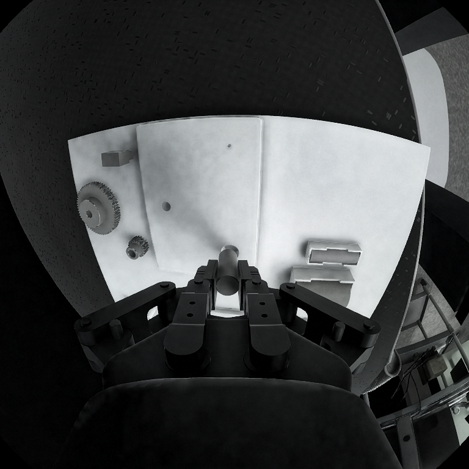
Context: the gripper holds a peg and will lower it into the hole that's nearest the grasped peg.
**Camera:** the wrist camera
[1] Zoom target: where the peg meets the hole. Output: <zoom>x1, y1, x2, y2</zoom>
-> <zoom>160, 210, 260, 310</zoom>
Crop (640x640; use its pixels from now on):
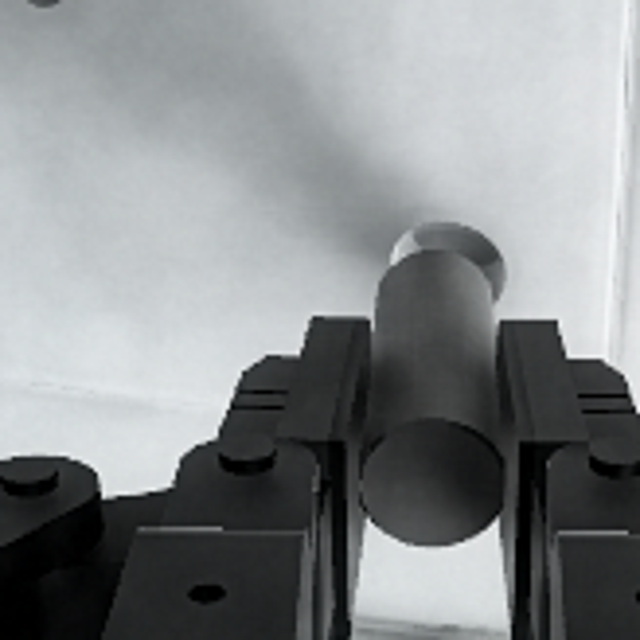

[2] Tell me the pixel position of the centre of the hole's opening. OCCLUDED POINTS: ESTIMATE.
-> (447, 271)

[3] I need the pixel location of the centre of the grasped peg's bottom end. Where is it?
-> (434, 302)

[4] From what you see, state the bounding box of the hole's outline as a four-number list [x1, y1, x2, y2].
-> [392, 222, 505, 318]

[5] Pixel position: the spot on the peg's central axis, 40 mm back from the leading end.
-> (432, 444)

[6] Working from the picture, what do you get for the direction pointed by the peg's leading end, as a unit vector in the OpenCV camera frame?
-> [-0.02, -0.30, 0.95]

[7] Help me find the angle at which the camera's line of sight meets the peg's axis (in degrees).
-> 23°

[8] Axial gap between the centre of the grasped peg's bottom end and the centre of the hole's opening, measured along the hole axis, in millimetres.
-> 12.0 mm

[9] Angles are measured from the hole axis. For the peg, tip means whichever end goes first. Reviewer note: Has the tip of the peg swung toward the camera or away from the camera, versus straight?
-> The tip has swung 13° away from the camera.

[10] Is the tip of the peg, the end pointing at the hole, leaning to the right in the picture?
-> No

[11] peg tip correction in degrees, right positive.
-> 6

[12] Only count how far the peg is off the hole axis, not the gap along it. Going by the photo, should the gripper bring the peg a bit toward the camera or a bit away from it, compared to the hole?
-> A bit away from the camera, 2.7 mm.

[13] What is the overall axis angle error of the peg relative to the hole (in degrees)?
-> 15°
